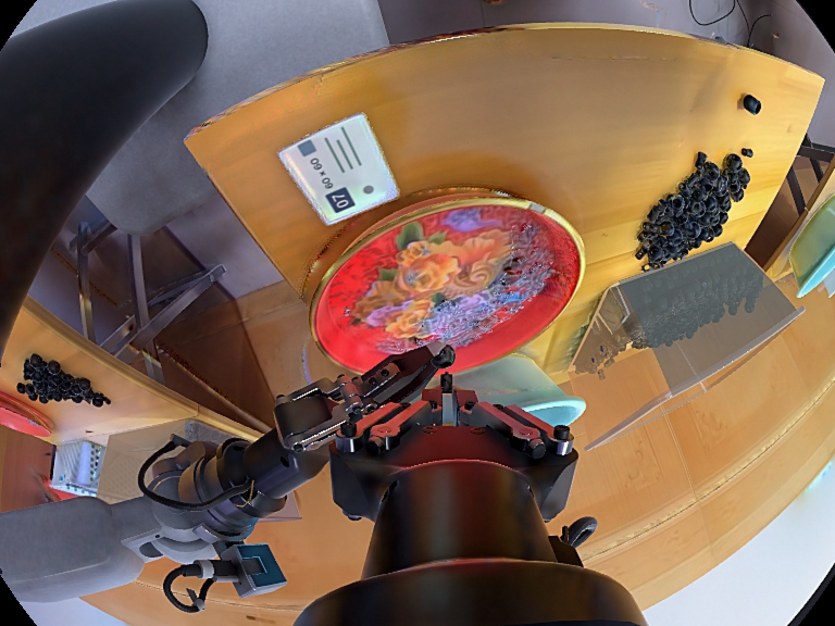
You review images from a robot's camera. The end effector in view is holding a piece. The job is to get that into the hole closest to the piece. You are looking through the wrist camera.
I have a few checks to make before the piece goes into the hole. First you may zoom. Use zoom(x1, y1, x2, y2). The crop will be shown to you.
zoom(410, 310, 520, 420)
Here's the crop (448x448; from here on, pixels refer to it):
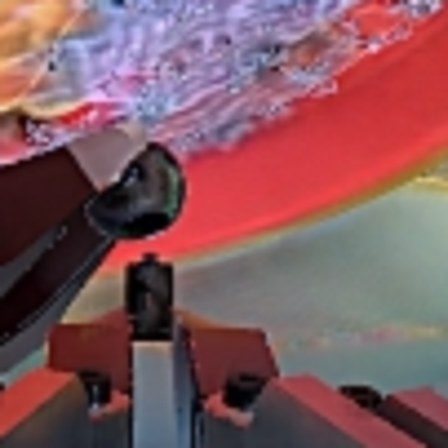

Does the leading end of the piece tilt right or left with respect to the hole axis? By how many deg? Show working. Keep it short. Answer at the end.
Leading end at (150, 253)
10 mm back along its center line: (149, 312)
If it were straight, that would be at (165, 306)
The difference has a component of 17.4 px left
At about 6.06 px/mm, that's 17.4 / 6.06 = 2.9 mm
Its tail end leans asin(2.9 / 10) = 17° that way, so its leading end points right
Answer: right, 17°
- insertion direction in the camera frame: [-0.21, -0.81, 0.55]
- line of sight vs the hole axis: 66°
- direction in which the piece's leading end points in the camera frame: [0.04, -0.95, 0.31]
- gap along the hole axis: 4.2 mm
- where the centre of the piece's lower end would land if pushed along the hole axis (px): (144, 230)
